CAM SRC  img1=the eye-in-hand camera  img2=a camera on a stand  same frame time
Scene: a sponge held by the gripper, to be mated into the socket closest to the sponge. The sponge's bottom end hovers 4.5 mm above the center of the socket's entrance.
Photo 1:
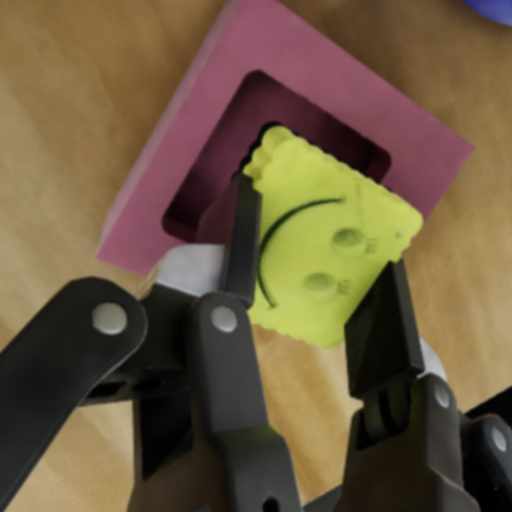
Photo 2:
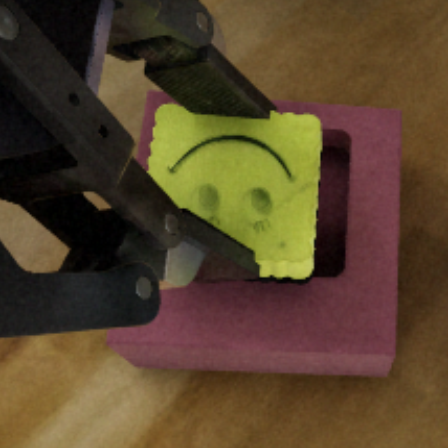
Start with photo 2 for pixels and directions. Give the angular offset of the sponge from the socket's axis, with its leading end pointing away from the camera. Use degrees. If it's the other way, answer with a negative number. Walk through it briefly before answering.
If it were straight, the sponge would be seen about 25° from end-on
It's seen about 24° from end-on
Its tail end leans 25 - 24 = 1° nearer to the camera, so its leading end points further from the camera
Final answer: 1

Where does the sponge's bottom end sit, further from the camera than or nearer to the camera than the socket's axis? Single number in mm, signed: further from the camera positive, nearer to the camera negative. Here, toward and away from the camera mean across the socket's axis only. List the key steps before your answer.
Photo 2: leading end at (240, 209), socket at (265, 196)
Photo 1: leading end at (293, 224), socket at (283, 191)
Let g be the gap along the axis, d the offset away from photo 2's camera, and s the offset to the right in photo 2
s ≈ -8.9 mm
In photo 2 it looks -2.8 mm out along the axis: 0.43 g + 0.9 d + 0.04 s = -2.8
In photo 1 it looks 10.6 mm out along the axis: 0.41 g - 0.66 d - 0.63 s = 10.6
Solving: g = 4.4 mm, d = -4.8 mm
Final answer: -4.8

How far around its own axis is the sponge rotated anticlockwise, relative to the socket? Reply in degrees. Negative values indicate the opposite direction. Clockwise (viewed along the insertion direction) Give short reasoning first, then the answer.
Across its leading end, its midline runs from (160, 204) to (318, 213)
Matched to the socket, that would run from (160, 204) to (318, 213)
So it's rolled about 0°
Final answer: 0

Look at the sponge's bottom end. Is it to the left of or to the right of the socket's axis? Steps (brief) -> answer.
Leading end at (240, 209), socket at (265, 196)
Gap along the axis ≈ 4.5 mm
Pushed straight in, it lands at (242, 214)
Its miss has a component of 27.0 px to the left
Scale that way ≈ 3.04 px/mm
Offset = 27.0 / 3.04 = 8.9 mm
Final answer: left
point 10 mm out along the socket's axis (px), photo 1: (290, 202)
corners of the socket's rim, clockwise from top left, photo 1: (252, 63), (397, 157), (307, 293), (154, 229)
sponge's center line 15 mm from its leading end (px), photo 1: (307, 246)
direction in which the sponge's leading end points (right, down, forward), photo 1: [-0.32, -0.36, 0.88]
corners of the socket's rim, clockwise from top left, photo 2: (190, 118), (352, 130), (344, 278), (169, 269)
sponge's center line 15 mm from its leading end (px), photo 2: (234, 190)
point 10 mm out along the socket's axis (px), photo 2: (262, 183)
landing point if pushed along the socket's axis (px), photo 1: (290, 219)
